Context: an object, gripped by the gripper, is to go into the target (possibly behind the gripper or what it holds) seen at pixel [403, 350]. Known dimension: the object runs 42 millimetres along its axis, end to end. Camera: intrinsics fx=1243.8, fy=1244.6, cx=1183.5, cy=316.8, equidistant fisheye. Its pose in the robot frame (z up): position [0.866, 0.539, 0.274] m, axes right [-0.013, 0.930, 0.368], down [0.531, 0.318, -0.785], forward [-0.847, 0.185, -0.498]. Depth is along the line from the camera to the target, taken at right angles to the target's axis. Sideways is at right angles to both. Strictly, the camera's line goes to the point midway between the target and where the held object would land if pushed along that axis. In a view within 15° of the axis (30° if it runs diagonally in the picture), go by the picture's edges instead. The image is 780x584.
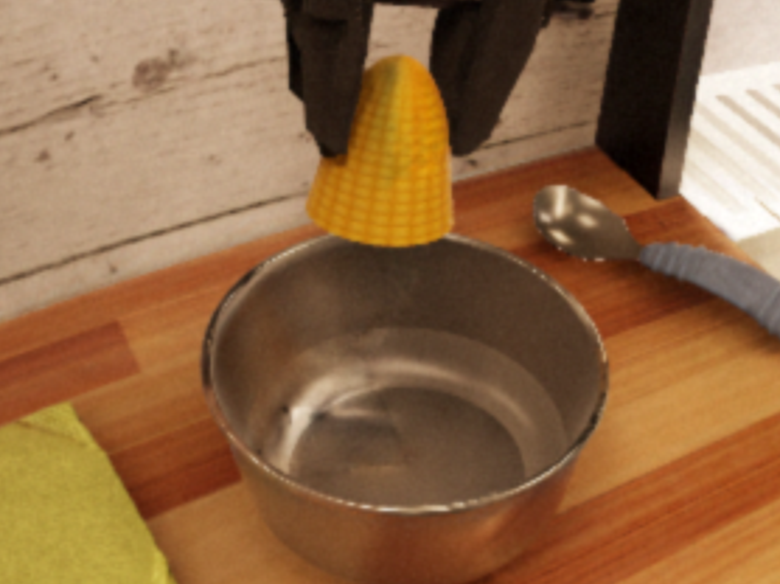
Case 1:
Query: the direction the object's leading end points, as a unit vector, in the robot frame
[0.22, 0.01, -0.98]
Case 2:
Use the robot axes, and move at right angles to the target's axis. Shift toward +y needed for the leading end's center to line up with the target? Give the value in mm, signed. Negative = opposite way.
+11
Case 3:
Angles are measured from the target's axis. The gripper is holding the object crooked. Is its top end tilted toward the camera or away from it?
away
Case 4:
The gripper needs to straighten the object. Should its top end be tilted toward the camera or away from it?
toward
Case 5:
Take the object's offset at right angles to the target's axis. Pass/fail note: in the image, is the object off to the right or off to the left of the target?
Off to the left
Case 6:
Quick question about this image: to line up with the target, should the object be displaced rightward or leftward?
It should be displaced rightward.
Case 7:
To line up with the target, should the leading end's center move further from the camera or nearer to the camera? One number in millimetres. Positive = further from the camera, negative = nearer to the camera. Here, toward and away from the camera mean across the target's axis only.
-10
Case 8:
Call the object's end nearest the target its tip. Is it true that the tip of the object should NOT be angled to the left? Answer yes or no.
yes
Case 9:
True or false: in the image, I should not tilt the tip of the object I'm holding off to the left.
True
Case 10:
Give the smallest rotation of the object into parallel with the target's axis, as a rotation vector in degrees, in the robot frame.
[-1, 12, 0]
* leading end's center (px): [379, 212]
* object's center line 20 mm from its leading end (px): [389, 139]
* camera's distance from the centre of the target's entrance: 35.4 cm
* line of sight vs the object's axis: 67°
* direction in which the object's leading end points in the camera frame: [-0.35, 0.89, 0.31]
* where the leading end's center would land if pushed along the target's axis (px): [378, 327]
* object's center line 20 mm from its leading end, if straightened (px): [382, 145]
